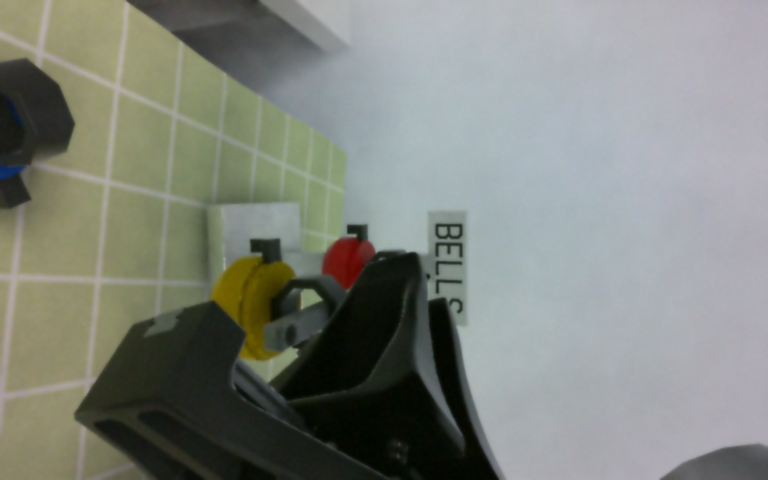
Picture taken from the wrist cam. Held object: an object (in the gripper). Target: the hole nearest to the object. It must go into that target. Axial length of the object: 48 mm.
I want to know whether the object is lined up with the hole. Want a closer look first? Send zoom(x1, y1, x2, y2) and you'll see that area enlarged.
zoom(240, 300, 340, 400)
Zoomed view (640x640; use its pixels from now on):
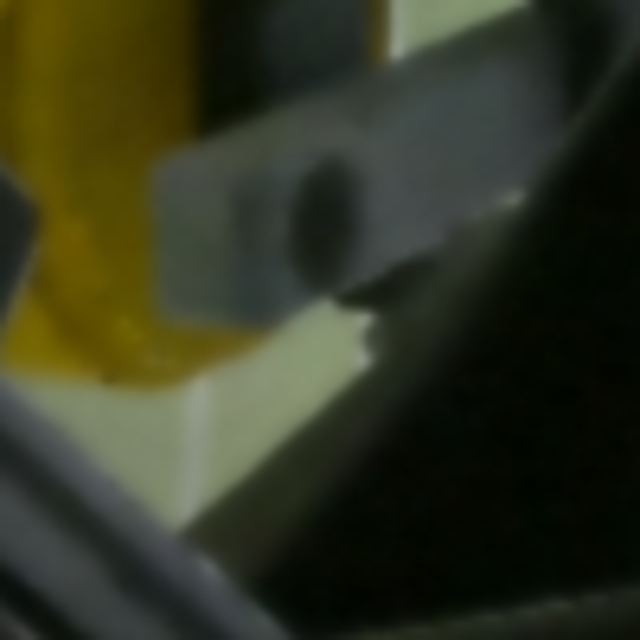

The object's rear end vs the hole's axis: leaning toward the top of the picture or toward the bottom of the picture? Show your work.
Leading end at (369, 347)
10 mm back along its center line: (521, 276)
If it were straight, that would be at (530, 364)
The difference has a component of 86.8 px toward the top of the picture
At about 18.64 px/mm, that's 86.8 / 18.64 = 4.7 mm
Its rear end leans asin(4.7 / 10) = 28° that way, so its leading end points toward the bottom of the picture
Answer: Up

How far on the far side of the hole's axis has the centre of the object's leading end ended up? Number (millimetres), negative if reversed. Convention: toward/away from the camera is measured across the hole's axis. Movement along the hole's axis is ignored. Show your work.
Leading end at (369, 347), hole at (325, 222)
Gap along the axis ≈ 1.9 mm
Pushed straight in, it lands at (338, 344)
Its miss has a component of 29.3 px to the far side
Scale that way ≈ 8.91 px/mm
Offset = 29.3 / 8.91 = 3.3 mm
Answer: 3.3

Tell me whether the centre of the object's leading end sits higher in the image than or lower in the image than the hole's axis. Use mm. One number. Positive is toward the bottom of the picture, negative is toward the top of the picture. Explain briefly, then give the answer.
Leading end at (369, 347), hole at (325, 222)
Gap along the axis ≈ 1.9 mm
Pushed straight in, it lands at (338, 344)
Its miss has a component of 120.3 px toward the bottom of the picture
Scale that way ≈ 18.37 px/mm
Offset = 120.3 / 18.37 = 6.5 mm
Answer: 6.5

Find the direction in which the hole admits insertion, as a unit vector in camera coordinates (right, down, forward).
[-0.94, -0.01, 0.34]

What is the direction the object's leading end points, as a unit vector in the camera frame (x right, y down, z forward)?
[-0.88, 0.44, 0.20]

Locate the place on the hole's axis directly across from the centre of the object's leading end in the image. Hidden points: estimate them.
(355, 225)
